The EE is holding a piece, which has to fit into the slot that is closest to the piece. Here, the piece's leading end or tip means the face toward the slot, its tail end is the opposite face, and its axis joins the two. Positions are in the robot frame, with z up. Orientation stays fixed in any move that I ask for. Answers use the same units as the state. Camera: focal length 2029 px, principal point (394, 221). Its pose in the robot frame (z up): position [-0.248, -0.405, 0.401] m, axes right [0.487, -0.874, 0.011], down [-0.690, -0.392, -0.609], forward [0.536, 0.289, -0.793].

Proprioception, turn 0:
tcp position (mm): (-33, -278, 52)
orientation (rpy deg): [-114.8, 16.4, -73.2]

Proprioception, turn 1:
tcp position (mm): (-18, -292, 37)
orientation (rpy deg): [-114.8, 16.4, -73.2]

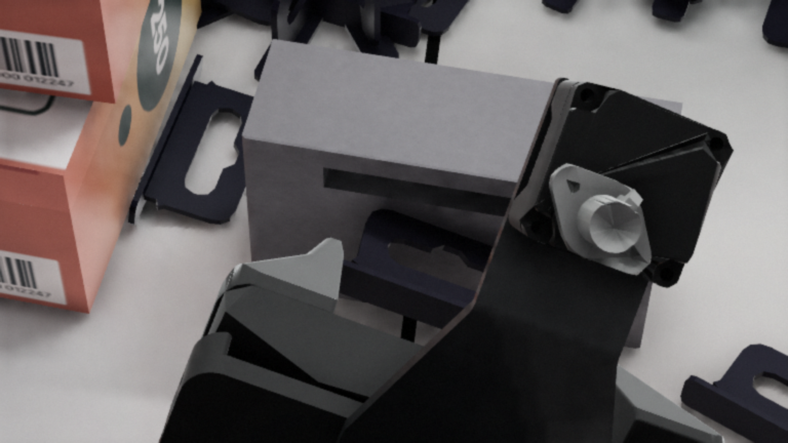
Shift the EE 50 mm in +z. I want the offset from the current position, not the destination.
(0, 0, 50)
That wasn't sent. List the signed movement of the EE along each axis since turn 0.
(15, -14, -15)
